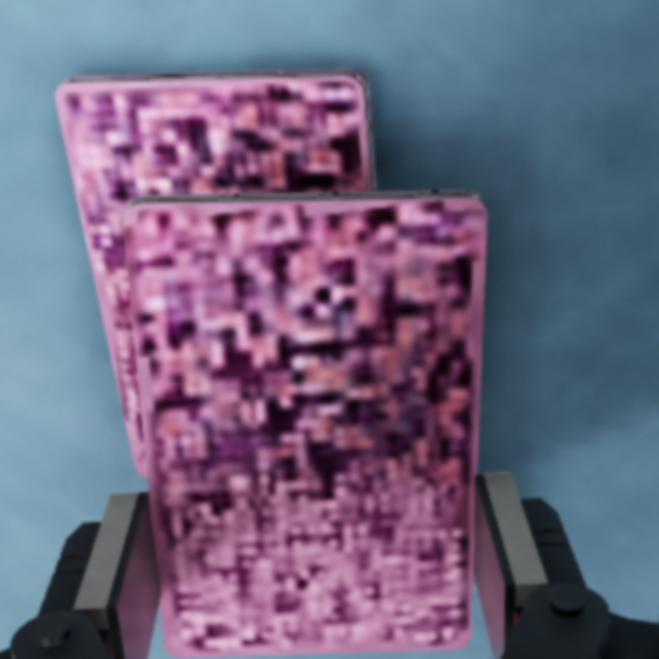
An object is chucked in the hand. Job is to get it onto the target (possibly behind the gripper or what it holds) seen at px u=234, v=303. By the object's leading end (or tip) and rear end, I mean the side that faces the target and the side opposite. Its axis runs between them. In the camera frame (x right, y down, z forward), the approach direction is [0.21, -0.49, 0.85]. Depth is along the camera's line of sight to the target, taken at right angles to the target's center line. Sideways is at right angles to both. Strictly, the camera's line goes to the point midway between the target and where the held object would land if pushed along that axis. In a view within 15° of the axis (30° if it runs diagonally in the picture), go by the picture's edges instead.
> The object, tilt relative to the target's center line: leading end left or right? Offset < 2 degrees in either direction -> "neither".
Left
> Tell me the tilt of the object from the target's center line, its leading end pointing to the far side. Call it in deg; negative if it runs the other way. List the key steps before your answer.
Leading end at (312, 433)
10 mm back along its center line: (311, 459)
If it were straight, that would be at (298, 464)
The difference has a component of 9.8 px to the near side
At about 4.53 px/mm, that's 9.8 / 4.53 = 2.2 mm
Its rear end leans asin(2.2 / 10) = 13° that way, so its leading end points to the far side
=> 13
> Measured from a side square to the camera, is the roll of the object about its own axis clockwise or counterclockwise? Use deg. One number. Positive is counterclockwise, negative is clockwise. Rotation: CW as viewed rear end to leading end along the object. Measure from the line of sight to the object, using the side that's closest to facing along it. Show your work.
Across its leading end, its midline runs from (148, 436) to (474, 429)
Square to the camera, that would run from (148, 431) to (474, 434)
So it's rolled about 2° counterclockwise
=> 2
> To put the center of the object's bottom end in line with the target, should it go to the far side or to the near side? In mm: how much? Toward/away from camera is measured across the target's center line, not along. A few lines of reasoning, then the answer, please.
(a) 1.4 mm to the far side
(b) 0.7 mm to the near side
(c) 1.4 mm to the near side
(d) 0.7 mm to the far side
Leading end at (312, 433), target at (234, 303)
Gap along the axis ≈ 24.6 mm
Pushed straight on, it lands at (342, 365)
Its miss has a component of 2.9 px to the far side
Scale that way ≈ 4.18 px/mm
Offset = 2.9 / 4.18 = 0.7 mm
=> b
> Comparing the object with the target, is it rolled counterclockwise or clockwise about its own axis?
Clockwise
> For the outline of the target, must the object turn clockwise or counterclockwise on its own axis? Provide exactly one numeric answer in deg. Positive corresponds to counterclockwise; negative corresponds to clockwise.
3
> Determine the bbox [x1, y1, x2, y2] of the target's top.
[50, 75, 395, 495]
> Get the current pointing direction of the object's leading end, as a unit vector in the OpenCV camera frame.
[-0.03, -0.39, 0.92]
